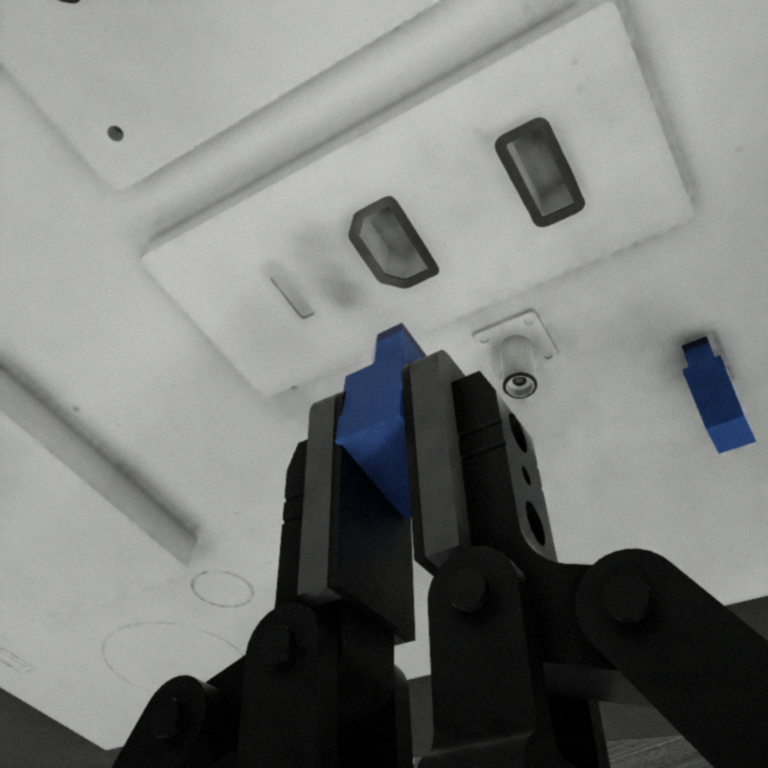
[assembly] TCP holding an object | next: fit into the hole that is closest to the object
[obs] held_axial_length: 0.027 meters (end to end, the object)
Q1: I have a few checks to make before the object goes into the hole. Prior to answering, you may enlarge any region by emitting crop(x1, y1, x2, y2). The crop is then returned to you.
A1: crop(230, 130, 640, 540)
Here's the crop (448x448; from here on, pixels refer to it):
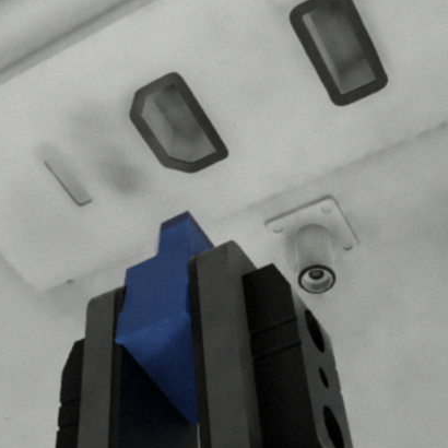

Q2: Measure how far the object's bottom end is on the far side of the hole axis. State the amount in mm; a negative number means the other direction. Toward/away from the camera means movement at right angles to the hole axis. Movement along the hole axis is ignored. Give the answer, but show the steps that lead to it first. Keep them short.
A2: Leading end at x=195, y=256, hole at x=175, y=128
Gap along the axis ≈ 42.9 mm
Pushed straight in, it lands at x=204, y=123
Its miss has a component of 7.5 px toward the camera
Scale that way ≈ 4.18 px/mm
Offset = 7.5 / 4.18 = 1.8 mm
Answer: -1.8

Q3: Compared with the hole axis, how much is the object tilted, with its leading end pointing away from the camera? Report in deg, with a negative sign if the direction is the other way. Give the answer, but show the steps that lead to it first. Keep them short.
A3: If it were straight, the object would be seen about 40° from end-on
It's seen about 39° from end-on
Its back end leans 40 - 39 = 1° toward the camera, so its leading end points away from the camera
Answer: +1

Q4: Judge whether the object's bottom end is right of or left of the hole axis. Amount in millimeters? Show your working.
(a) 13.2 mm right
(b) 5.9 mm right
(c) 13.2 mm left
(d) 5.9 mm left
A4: Leading end at x=195, y=256, hole at x=175, y=128
Gap along the axis ≈ 42.9 mm
Pushed straight in, it lands at x=204, y=123
Its miss has a component of 28.5 px right
Scale that way ≈ 4.82 px/mm
Offset = 28.5 / 4.82 = 5.9 mm
Answer: b

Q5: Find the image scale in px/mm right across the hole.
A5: 4.8

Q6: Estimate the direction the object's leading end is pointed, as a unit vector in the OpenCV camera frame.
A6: [0.06, -0.65, 0.76]

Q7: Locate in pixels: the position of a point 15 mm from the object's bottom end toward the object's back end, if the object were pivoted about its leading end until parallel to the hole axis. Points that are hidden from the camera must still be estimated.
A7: x=191, y=317

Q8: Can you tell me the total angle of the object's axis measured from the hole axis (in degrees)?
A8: 1
